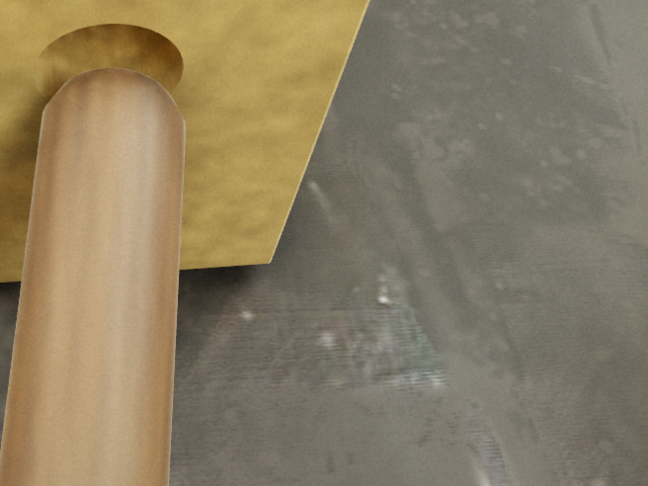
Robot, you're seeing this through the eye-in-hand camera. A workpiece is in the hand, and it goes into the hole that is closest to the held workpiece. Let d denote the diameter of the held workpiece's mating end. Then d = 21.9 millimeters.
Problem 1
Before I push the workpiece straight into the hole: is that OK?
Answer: No. Swing the workpiece's tail end 8 deg right, pivoting on its leading end. Move the workpiece 0.8 mm left and 4.2 mm towards the camera. Then push it straight in.
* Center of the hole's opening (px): (108, 73)
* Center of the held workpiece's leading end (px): (116, 100)
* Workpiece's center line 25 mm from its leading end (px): (103, 243)
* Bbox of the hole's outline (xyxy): [33, 24, 183, 115]
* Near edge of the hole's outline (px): (104, 24)
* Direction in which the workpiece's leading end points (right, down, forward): [0.05, -0.88, 0.48]
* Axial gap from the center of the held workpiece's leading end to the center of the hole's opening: 2.1 mm
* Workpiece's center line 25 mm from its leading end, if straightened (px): (129, 244)
